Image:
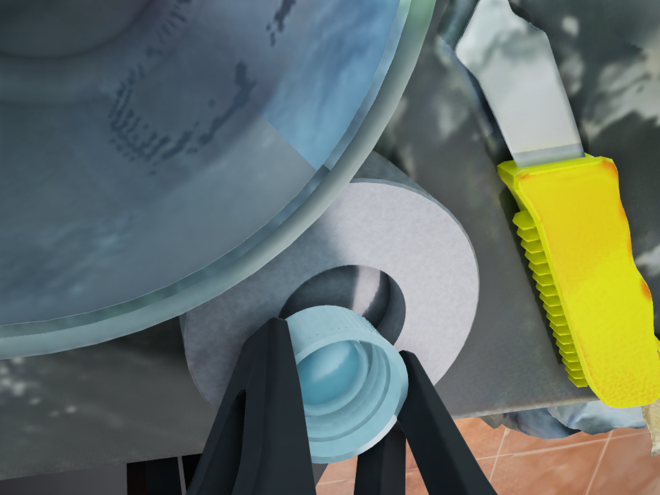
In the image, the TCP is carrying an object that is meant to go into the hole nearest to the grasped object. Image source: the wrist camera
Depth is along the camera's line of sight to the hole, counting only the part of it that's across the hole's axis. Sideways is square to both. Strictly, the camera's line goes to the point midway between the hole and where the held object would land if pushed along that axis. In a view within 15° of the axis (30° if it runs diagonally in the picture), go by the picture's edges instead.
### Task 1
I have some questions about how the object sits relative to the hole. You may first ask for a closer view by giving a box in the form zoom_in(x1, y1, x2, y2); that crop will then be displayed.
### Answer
zoom_in(90, 115, 470, 495)
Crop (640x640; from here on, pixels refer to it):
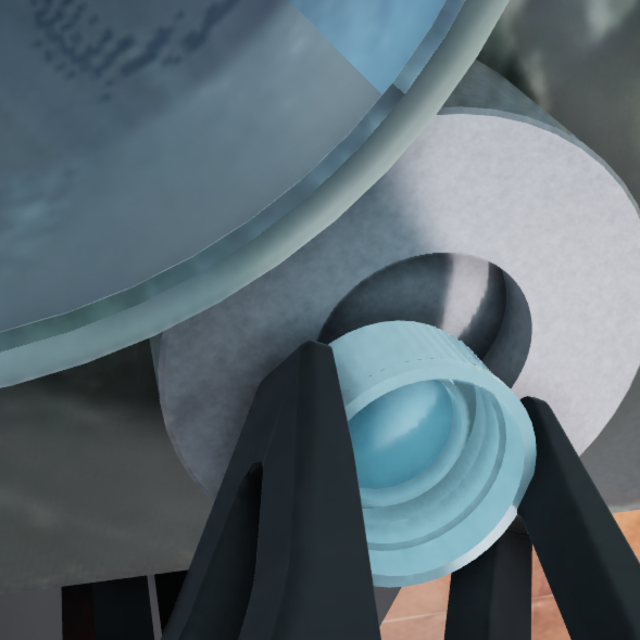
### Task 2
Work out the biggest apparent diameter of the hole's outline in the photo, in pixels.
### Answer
231 px
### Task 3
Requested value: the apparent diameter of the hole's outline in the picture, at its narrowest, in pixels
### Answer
181 px
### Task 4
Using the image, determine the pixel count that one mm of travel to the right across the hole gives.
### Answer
7.2
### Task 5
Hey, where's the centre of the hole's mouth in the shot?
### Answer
[425, 354]
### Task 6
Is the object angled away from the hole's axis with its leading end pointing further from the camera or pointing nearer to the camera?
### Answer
Further
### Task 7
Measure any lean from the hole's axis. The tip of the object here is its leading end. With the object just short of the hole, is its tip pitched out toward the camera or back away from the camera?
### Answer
Back away from the camera
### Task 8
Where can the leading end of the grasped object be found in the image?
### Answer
[381, 417]
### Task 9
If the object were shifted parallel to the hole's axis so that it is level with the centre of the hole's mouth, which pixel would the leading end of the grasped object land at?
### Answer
[375, 403]
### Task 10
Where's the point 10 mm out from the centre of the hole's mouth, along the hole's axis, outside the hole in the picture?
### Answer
[449, 396]
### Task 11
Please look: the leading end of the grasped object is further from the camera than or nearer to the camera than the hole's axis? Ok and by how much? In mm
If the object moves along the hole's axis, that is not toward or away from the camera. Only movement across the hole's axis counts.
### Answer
Further, 3.5 mm
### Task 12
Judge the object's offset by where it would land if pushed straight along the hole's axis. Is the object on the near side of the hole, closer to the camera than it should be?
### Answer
No
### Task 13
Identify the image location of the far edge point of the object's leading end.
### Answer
[423, 492]
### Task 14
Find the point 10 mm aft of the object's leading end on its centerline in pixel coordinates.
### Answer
[406, 455]
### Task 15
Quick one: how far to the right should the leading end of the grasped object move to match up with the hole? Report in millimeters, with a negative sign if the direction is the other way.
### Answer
9.4
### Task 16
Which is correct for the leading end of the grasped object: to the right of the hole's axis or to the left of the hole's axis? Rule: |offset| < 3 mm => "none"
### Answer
Left
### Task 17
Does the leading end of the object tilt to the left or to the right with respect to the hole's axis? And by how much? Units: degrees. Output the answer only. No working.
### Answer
Left, 5°
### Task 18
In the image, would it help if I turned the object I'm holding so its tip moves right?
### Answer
Yes
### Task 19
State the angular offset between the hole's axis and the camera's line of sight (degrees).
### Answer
39°
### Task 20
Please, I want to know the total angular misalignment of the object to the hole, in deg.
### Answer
7°
